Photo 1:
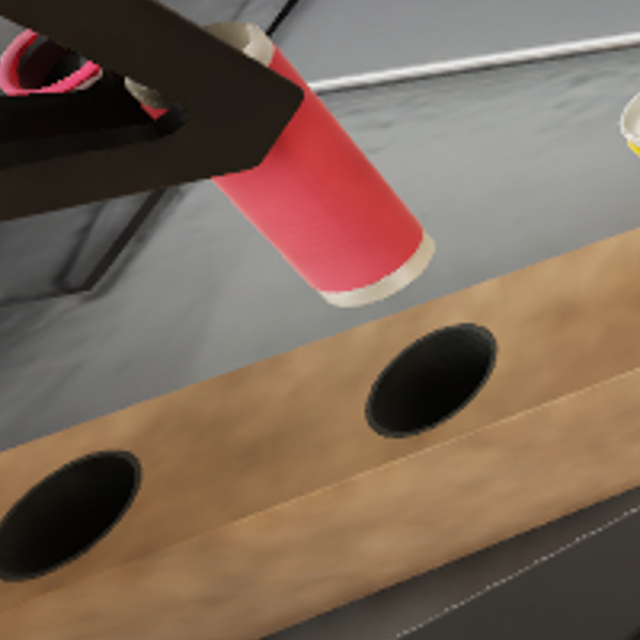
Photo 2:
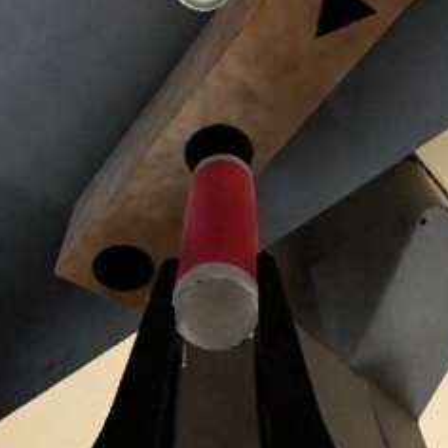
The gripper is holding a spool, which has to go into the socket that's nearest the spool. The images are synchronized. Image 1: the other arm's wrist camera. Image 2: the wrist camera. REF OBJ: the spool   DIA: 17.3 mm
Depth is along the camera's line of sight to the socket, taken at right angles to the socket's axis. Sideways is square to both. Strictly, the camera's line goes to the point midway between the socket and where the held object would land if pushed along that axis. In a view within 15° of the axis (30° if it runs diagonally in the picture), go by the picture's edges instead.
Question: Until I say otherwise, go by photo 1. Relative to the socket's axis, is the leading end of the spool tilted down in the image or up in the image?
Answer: down
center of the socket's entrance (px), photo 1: (432, 378)
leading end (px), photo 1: (381, 270)
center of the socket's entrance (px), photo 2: (218, 154)
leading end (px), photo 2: (222, 181)
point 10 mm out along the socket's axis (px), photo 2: (219, 171)
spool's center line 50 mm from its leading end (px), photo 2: (217, 290)
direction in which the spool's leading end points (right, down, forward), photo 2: [0.01, -0.32, 0.95]
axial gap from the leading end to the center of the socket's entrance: 30.4 mm
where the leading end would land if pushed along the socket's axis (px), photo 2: (219, 127)
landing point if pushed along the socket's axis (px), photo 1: (483, 335)
